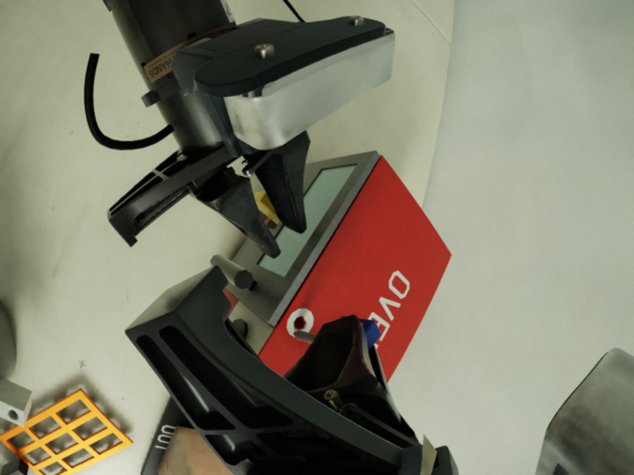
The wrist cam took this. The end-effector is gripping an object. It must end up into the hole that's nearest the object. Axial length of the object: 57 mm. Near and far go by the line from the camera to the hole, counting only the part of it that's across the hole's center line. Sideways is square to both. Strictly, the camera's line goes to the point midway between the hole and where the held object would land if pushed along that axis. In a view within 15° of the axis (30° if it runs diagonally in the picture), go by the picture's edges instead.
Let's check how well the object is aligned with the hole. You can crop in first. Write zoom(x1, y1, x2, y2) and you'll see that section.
zoom(250, 280, 350, 380)
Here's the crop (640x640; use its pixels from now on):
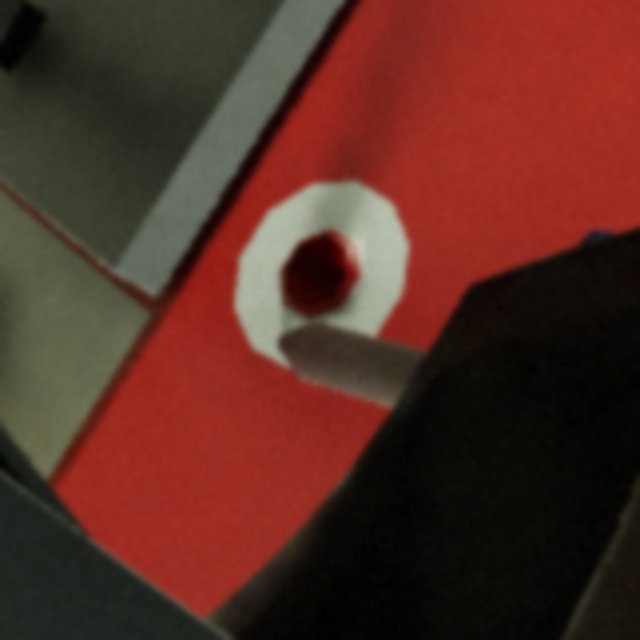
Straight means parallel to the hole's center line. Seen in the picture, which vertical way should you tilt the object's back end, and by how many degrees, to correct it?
Down, 11°
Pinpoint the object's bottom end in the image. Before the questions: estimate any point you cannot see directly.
(284,342)
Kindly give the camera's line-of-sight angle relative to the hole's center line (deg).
38
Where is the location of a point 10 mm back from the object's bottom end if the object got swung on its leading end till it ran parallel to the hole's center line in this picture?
(337,379)
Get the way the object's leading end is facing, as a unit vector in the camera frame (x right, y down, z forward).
[-0.63, 0.09, 0.78]
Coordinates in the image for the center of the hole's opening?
(323,275)
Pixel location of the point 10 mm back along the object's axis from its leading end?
(344,360)
